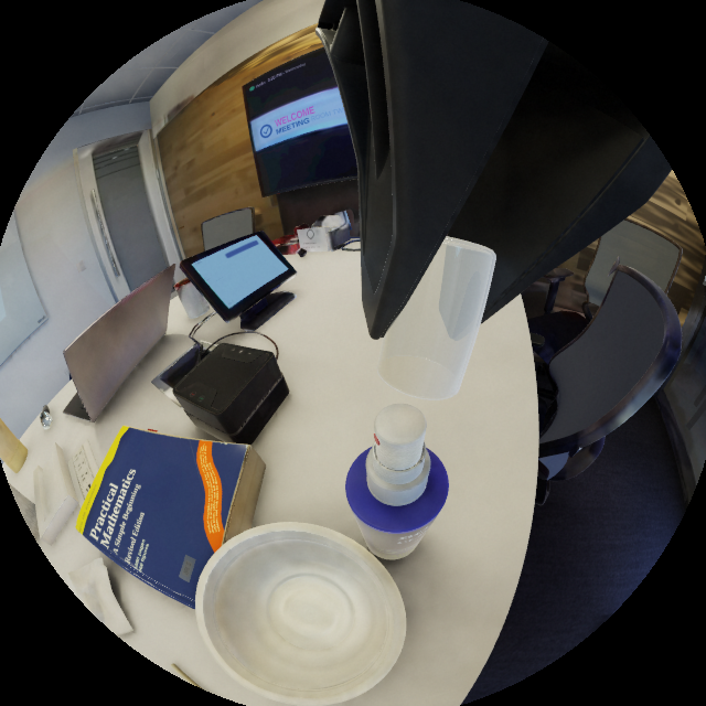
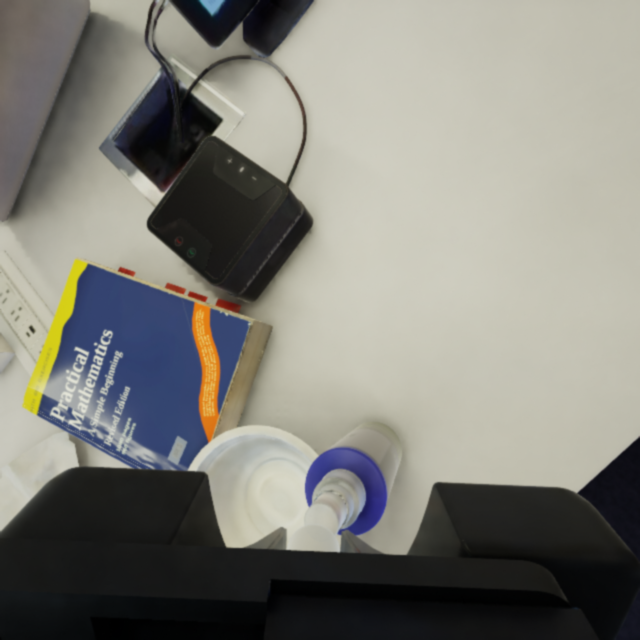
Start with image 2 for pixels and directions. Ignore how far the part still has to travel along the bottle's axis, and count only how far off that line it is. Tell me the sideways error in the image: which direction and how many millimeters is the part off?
Right, 3.2 mm
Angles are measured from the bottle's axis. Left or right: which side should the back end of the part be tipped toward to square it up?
Left
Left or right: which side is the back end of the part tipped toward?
Right
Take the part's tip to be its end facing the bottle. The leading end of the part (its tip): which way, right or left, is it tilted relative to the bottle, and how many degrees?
Left, 16°
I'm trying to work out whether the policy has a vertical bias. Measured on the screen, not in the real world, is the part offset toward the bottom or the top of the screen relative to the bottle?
Bottom
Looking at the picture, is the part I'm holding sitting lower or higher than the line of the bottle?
lower
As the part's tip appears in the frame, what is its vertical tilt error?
Tip tilted down
